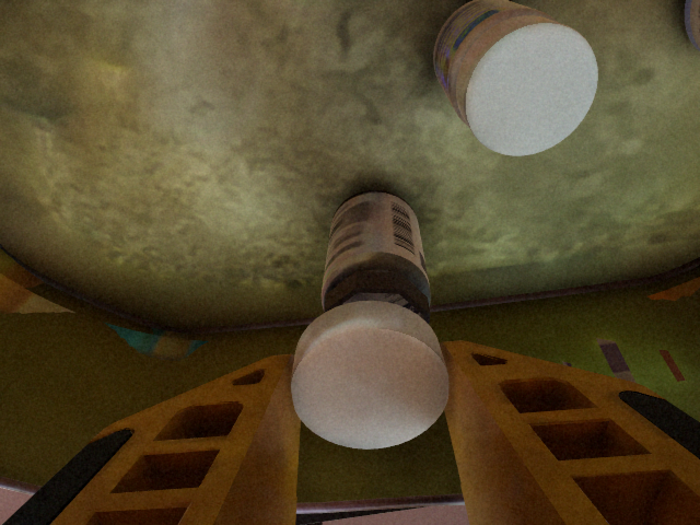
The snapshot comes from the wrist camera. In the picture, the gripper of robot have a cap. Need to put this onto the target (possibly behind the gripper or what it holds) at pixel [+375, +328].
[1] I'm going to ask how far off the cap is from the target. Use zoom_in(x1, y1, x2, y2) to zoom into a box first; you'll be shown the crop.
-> zoom_in(210, 220, 470, 480)
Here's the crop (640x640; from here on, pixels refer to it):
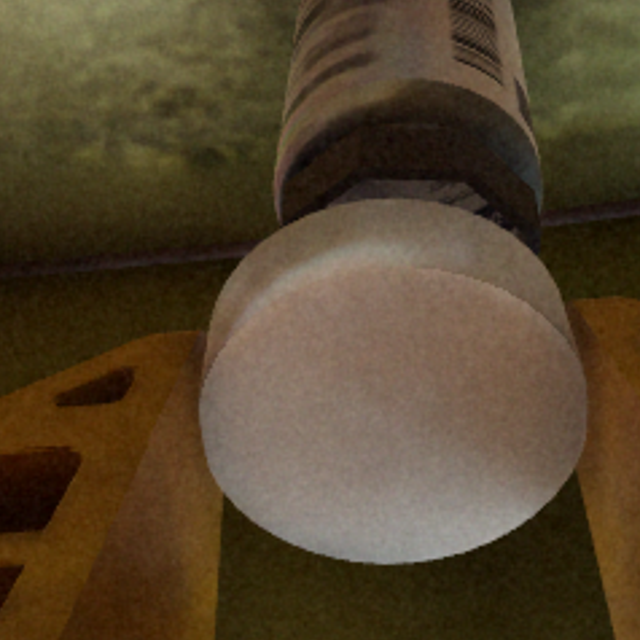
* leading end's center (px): [388, 347]
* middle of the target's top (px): [408, 268]
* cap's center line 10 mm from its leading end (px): [393, 425]
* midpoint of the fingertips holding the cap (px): [389, 362]
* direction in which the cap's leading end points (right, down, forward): [-0.01, -0.46, 0.89]
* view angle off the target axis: 44°
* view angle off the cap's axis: 40°
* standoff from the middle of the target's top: 11.4 mm
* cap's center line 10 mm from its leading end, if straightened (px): [387, 436]
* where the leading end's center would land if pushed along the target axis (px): [388, 262]
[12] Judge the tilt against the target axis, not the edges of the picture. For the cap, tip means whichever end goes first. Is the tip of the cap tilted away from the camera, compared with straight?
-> Yes
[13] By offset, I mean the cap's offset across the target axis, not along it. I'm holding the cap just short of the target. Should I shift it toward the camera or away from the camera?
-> I should shift it away from the camera.
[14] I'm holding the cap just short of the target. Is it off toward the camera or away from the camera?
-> It's off toward the camera.
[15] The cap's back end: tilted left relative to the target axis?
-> no
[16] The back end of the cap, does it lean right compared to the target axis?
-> yes
